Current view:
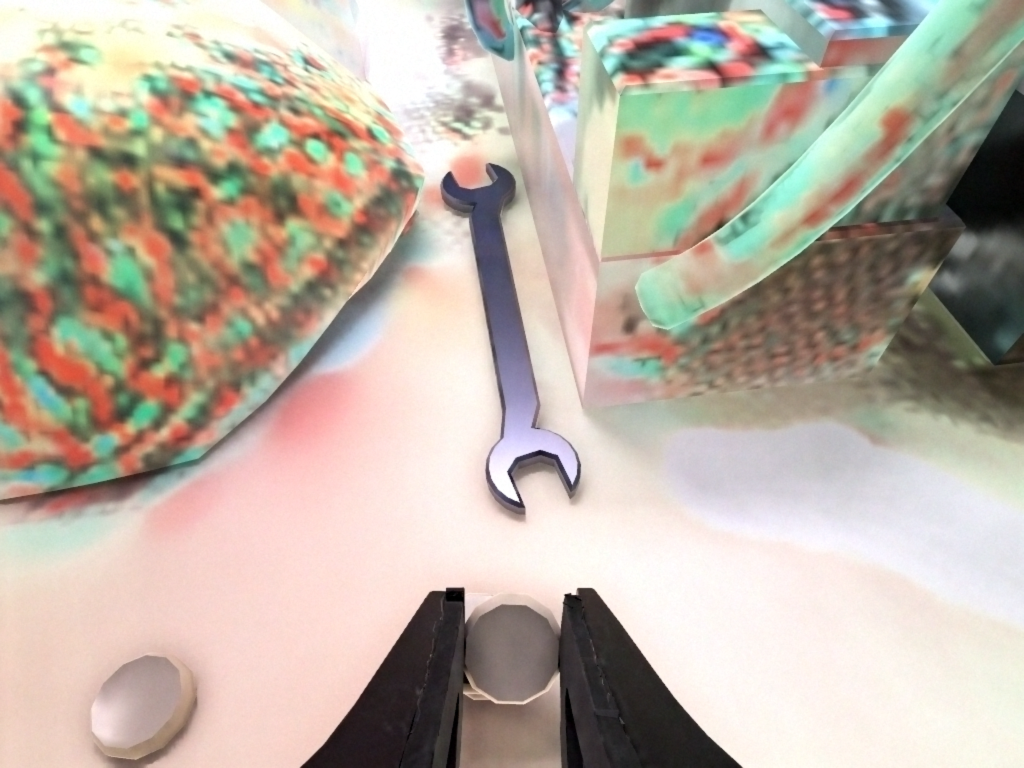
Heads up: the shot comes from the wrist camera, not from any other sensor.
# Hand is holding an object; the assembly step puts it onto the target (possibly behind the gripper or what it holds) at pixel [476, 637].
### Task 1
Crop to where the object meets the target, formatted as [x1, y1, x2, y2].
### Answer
[370, 468, 670, 768]
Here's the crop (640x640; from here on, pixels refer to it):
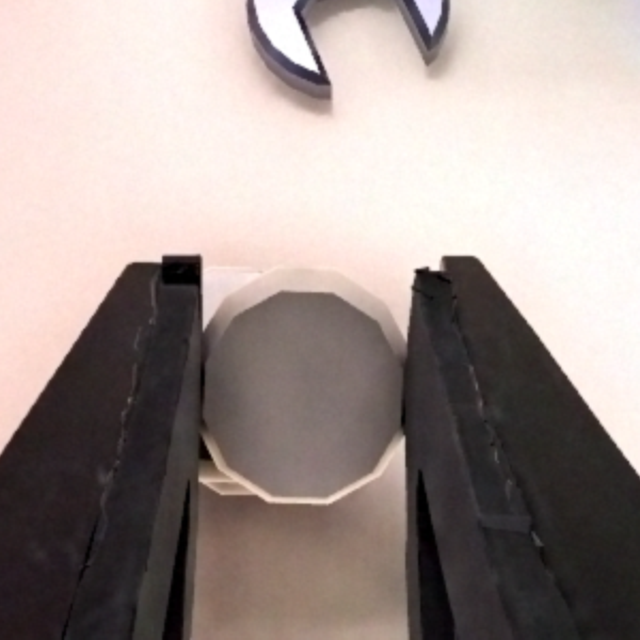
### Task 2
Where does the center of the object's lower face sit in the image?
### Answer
[302, 374]
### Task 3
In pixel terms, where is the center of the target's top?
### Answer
[227, 362]
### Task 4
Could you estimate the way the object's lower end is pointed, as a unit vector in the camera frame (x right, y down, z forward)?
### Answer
[-0.01, 0.11, 0.99]
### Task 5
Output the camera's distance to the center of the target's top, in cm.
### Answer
11.2 cm
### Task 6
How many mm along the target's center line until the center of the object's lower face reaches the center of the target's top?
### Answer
5.4 mm
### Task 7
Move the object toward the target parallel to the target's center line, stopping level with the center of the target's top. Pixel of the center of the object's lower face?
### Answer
[303, 396]
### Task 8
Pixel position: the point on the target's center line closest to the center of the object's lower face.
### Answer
[223, 339]
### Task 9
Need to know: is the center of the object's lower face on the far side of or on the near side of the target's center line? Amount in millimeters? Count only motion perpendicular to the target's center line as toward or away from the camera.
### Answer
3.3 mm to the near side
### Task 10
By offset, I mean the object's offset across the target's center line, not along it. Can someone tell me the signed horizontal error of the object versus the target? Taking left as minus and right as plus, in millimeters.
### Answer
+5.5 mm
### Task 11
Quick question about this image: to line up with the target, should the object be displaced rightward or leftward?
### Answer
It should be displaced leftward.
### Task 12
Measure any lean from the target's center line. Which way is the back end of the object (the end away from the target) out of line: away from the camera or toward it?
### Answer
Toward it
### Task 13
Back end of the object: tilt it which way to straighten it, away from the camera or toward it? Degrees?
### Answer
Away from the camera, 33°
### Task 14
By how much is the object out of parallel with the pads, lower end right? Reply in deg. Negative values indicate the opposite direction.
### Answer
0
